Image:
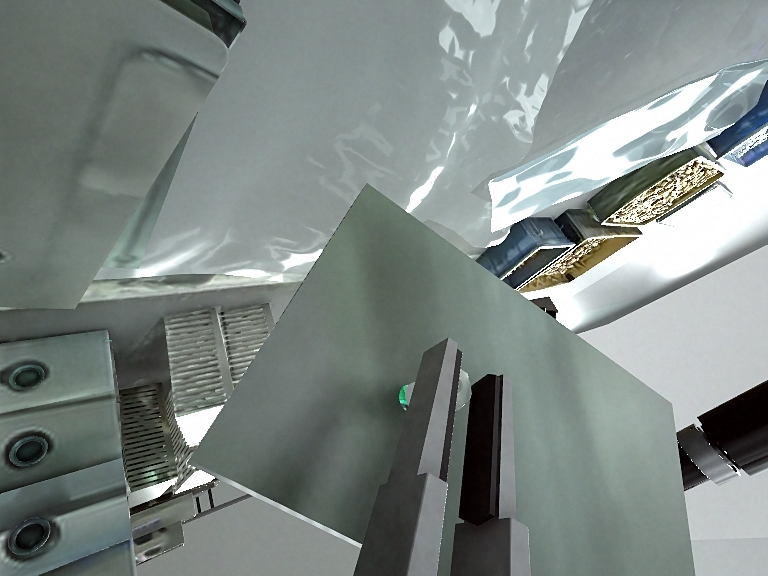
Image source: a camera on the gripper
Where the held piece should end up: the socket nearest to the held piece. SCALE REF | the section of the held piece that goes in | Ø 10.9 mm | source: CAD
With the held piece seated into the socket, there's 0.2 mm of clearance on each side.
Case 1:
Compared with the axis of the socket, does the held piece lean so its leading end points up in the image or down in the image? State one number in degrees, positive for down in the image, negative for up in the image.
-3
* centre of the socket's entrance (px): [411, 398]
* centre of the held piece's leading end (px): [415, 396]
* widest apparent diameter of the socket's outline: 29 px
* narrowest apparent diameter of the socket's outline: 23 px
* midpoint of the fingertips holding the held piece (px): [467, 368]
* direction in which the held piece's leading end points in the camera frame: [-0.52, 0.38, 0.77]
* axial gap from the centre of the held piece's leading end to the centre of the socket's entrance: 3.4 mm
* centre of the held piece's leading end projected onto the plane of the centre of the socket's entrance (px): [411, 398]
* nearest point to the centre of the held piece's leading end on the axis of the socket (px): [415, 396]
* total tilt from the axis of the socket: 3°
